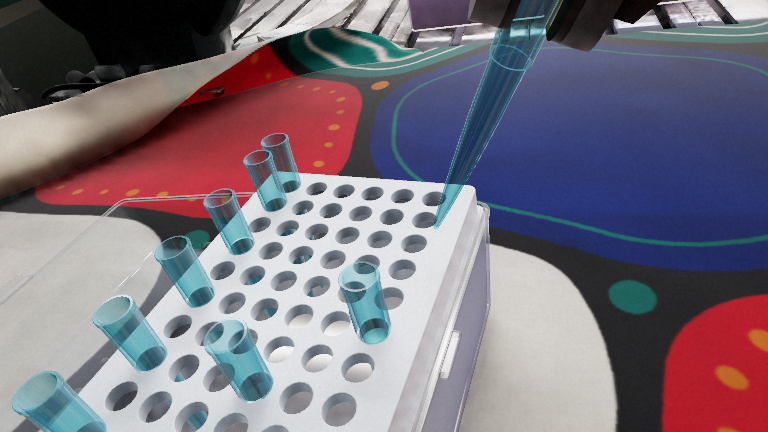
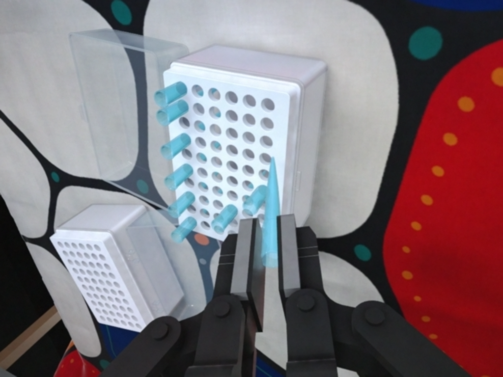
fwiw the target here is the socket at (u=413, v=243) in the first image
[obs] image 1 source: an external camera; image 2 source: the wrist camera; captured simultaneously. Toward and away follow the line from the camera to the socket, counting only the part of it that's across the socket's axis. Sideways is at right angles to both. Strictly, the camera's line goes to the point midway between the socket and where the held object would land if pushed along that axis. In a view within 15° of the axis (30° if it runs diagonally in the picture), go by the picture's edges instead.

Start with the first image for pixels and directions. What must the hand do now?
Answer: Swing the held object's rear end 19.8° left and 13.4° away from the camera, pivoting on its leading end. Shift the held object 6 mm left and 6 mm away from the camera. Then slide it straight in.
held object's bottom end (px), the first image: (435,227)
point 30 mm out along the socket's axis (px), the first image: (397,154)
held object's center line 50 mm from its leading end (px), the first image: (506,66)
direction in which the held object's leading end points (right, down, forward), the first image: [-0.19, 0.62, 0.76]
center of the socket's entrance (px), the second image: (266,142)
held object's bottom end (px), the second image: (272,157)
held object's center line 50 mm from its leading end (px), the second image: (272,222)
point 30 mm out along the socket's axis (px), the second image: (240,167)
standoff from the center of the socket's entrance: 9 mm
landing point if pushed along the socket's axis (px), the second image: (279,150)
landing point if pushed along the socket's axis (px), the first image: (438,253)
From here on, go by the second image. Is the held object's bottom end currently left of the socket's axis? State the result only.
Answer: no
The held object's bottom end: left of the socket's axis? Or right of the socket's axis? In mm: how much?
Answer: right, 8 mm
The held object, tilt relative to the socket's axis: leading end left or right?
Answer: left
